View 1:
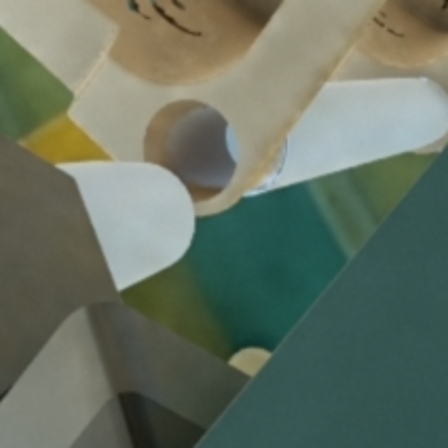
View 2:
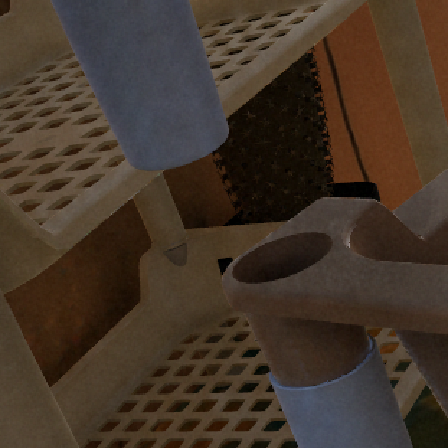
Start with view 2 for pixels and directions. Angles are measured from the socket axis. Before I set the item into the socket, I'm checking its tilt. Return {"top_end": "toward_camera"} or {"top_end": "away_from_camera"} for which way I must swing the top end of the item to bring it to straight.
{"top_end": "away_from_camera"}

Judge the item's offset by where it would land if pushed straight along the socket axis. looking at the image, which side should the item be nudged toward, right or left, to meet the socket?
right

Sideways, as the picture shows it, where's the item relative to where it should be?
Too far left
